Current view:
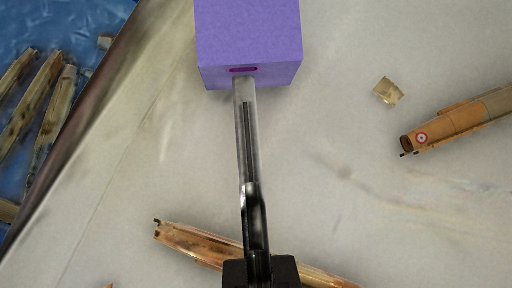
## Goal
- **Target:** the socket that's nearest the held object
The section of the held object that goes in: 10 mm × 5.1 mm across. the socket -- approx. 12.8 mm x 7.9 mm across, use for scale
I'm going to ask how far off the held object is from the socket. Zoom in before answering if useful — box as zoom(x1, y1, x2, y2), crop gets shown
zoom(170, 50, 280, 160)
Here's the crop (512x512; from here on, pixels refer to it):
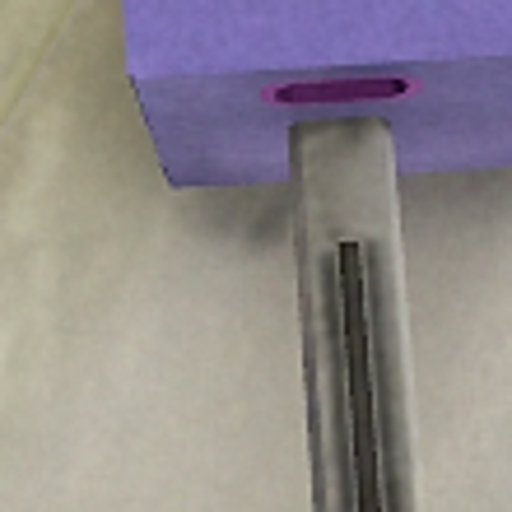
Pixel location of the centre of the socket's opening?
[341, 90]
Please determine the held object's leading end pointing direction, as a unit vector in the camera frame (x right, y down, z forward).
[-0.08, -0.93, 0.36]
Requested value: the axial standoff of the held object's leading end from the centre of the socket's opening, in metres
0.0044
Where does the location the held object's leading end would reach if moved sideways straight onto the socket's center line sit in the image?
[345, 135]
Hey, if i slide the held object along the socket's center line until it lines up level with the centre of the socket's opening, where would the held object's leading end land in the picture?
[336, 86]
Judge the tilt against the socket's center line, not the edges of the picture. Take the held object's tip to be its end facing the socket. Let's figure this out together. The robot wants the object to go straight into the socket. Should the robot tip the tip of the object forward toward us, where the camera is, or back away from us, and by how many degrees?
Forward toward us, 17 degrees.
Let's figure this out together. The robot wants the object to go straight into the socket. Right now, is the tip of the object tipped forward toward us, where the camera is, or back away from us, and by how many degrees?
Back away from us, 17 degrees.
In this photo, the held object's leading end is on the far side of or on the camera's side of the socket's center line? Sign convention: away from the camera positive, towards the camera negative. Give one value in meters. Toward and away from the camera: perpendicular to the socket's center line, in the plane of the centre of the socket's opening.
-0.0020
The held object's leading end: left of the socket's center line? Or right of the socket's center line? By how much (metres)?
0.0005 m left
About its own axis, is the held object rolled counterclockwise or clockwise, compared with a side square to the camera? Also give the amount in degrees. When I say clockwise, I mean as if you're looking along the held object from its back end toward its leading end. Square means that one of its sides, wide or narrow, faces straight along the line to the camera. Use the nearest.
2° clockwise
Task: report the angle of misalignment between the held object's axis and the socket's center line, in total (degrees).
17
